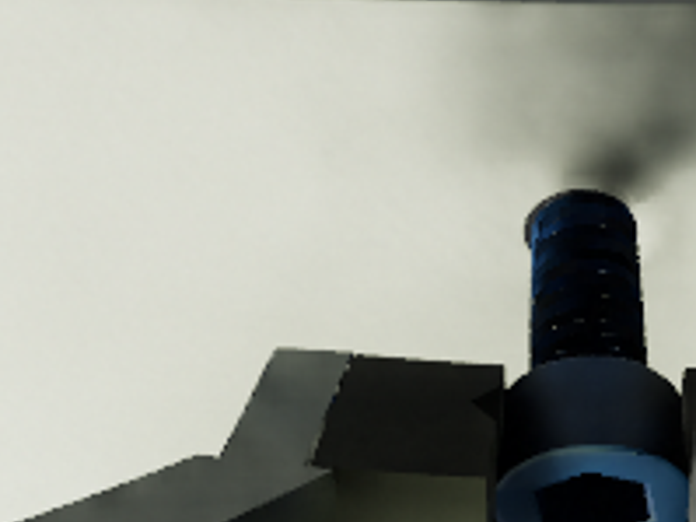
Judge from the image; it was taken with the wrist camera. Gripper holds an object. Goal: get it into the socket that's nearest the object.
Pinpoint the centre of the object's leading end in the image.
(583, 227)
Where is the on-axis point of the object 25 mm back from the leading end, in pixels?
(592, 472)
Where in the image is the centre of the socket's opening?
(581, 232)
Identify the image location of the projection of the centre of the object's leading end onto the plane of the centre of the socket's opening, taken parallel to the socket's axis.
(583, 193)
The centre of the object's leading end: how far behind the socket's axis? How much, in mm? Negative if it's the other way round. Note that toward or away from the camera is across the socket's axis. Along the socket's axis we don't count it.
-4.3
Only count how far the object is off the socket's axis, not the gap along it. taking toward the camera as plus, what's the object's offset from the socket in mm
+4.3 mm
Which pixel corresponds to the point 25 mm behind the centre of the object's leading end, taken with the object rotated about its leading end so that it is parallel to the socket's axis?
(587, 472)
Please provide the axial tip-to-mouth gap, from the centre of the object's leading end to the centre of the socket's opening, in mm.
4.3 mm
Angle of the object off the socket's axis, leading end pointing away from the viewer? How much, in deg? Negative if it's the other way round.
0.0
